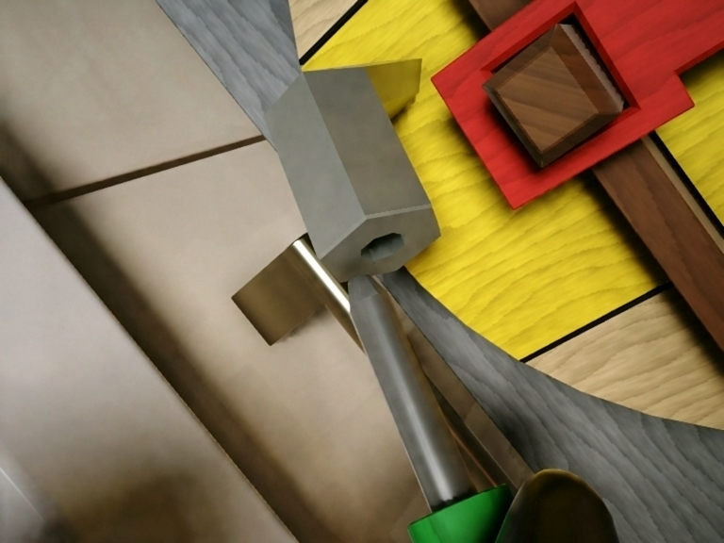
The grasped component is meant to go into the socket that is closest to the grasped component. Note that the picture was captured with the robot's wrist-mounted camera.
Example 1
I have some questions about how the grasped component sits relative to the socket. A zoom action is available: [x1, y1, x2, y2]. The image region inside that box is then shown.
[210, 150, 510, 450]
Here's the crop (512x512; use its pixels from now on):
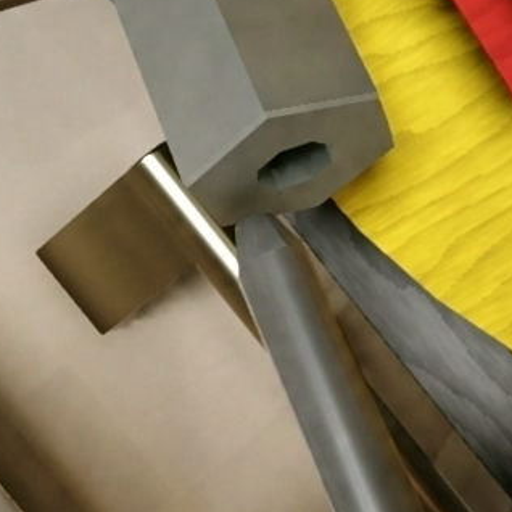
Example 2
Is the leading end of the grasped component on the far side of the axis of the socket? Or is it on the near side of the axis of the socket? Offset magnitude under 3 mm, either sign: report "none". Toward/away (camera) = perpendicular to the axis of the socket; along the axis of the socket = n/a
far side
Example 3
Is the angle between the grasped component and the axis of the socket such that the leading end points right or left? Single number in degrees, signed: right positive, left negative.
-1
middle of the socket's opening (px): (295, 166)
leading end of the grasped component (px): (253, 221)
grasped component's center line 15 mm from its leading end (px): (311, 357)
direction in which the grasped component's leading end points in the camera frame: [-0.36, -0.84, 0.41]
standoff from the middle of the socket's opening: 1.9 mm
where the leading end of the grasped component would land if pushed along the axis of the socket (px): (246, 204)
